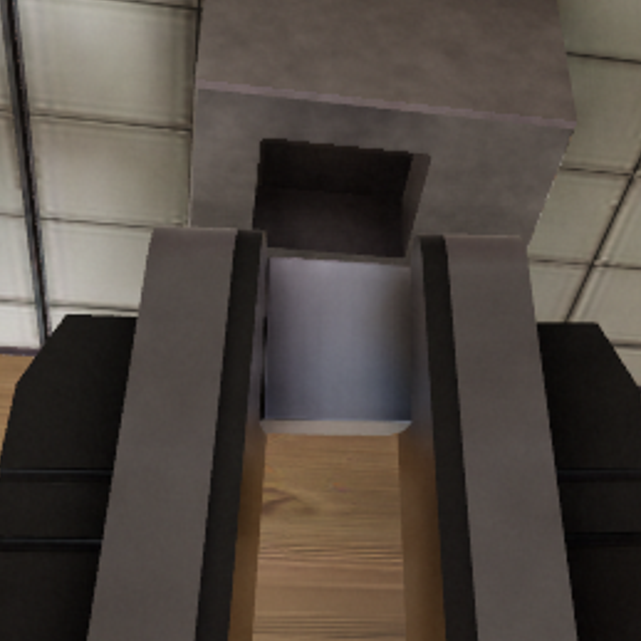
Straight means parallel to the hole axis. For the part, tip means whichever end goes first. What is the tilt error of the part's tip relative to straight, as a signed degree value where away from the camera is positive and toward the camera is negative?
-26°

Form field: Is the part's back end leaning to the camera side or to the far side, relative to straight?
The back end leans 26° to the far side.
